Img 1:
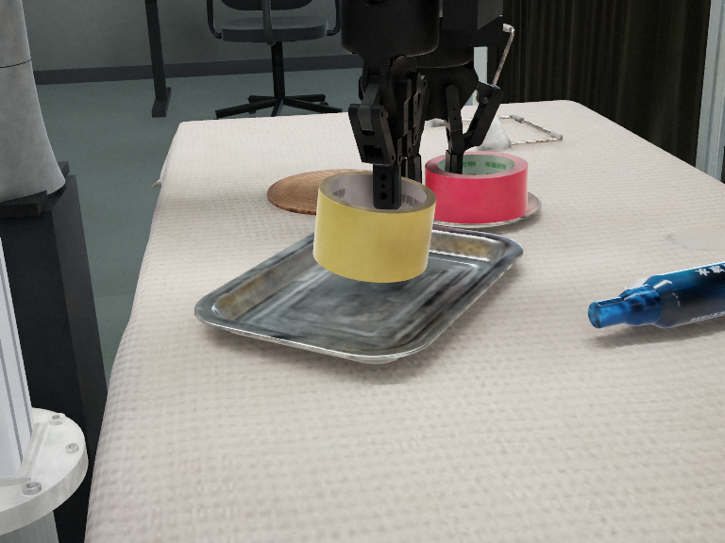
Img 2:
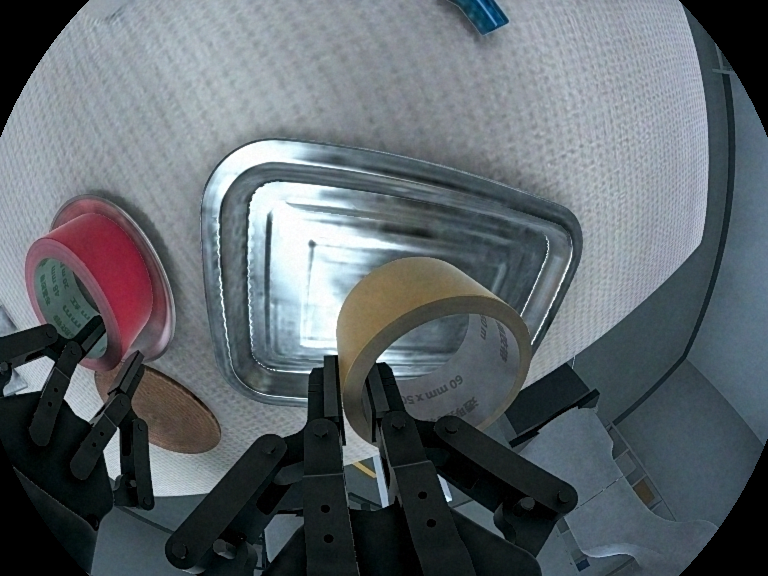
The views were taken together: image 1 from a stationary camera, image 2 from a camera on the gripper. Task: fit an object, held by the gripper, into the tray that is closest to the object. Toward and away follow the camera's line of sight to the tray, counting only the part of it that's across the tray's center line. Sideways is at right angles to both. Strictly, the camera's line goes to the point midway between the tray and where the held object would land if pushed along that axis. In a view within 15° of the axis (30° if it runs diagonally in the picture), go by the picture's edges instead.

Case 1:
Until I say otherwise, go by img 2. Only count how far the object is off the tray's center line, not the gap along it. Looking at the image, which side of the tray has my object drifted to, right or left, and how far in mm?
Left, 2.9 mm
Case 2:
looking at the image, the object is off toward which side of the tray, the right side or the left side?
the left side
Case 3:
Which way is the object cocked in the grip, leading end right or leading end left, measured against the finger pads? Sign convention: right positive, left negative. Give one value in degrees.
0
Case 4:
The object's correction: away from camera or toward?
Away from the camera.
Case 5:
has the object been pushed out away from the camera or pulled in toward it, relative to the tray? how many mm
pulled in toward the camera, 1.4 mm
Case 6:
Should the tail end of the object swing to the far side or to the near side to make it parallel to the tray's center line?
Far side
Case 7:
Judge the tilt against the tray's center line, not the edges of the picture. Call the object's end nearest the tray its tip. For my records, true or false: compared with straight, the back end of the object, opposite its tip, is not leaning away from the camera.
True
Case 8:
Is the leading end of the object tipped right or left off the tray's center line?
Left
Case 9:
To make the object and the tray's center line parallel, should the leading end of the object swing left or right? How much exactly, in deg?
Right, 4°
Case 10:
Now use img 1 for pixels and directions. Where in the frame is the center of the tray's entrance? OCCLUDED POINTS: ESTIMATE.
(369, 274)
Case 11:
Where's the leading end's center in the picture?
(370, 257)
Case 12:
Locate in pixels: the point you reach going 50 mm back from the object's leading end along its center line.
(376, 199)
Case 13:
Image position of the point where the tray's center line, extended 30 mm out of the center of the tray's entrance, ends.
(368, 238)
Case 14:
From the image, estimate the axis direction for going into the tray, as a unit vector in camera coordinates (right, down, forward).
[0.03, 0.93, 0.37]
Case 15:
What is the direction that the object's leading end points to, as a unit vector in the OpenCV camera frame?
[-0.10, 0.90, 0.42]
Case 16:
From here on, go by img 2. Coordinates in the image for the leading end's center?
(412, 330)
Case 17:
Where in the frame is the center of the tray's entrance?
(411, 317)
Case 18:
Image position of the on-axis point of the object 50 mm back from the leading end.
(442, 382)
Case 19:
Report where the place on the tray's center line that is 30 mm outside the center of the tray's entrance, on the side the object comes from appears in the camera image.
(425, 348)
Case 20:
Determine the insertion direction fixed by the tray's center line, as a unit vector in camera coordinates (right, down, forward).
[-0.18, -0.48, 0.86]
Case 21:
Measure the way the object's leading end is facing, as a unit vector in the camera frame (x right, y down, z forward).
[-0.19, -0.35, 0.92]
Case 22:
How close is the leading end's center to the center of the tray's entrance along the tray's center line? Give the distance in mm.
13.0 mm
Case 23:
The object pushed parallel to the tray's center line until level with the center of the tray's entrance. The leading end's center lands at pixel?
(407, 318)
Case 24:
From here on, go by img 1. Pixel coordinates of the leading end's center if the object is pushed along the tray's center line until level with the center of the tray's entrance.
(370, 272)
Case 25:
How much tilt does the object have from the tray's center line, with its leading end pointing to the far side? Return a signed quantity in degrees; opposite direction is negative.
3
